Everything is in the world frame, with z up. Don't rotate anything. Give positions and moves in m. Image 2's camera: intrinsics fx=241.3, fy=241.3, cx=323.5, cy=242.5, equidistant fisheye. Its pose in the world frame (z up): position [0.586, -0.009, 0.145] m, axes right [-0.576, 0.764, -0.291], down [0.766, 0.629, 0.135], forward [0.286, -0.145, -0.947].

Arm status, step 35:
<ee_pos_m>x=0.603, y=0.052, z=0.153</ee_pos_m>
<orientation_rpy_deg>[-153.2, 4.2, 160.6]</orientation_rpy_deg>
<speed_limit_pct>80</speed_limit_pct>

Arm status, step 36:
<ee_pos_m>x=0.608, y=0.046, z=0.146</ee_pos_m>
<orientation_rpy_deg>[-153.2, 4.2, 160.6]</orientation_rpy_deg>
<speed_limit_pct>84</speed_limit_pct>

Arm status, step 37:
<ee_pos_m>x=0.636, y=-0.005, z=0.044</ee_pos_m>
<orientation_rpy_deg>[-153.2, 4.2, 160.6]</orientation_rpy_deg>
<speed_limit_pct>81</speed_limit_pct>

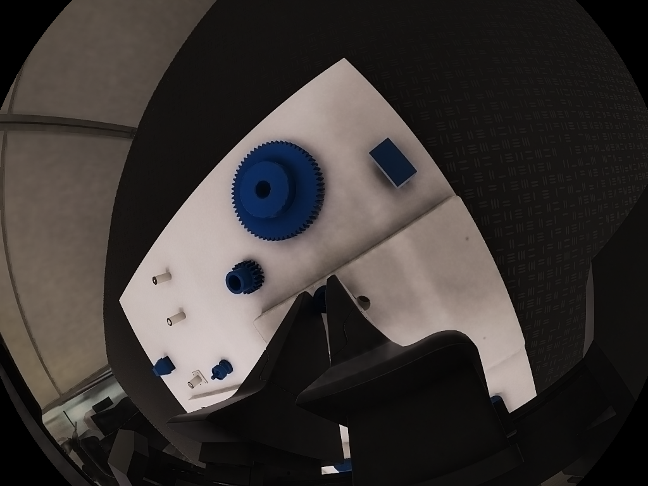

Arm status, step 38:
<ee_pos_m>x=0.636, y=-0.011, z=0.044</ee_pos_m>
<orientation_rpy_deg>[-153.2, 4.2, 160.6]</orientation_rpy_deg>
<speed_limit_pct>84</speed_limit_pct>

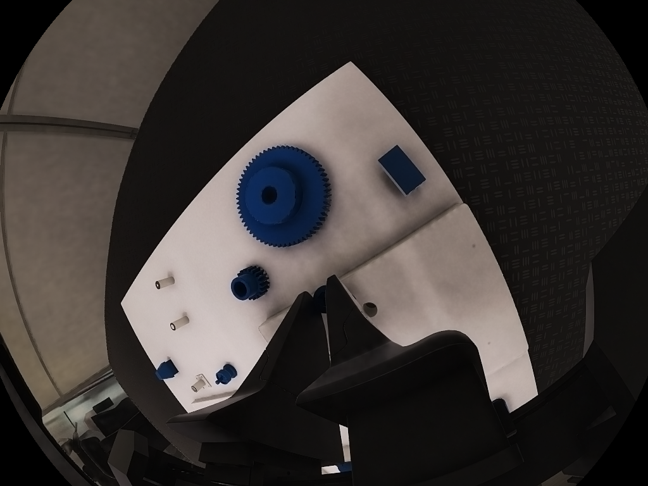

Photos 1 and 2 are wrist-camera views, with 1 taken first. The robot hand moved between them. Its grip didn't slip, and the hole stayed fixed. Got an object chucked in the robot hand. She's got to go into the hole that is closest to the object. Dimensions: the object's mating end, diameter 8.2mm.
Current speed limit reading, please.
84%

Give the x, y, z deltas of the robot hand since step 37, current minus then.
x=0.000, y=-0.006, z=0.000

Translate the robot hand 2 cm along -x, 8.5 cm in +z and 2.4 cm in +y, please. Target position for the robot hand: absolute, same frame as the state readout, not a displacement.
x=0.616, y=0.013, z=0.129
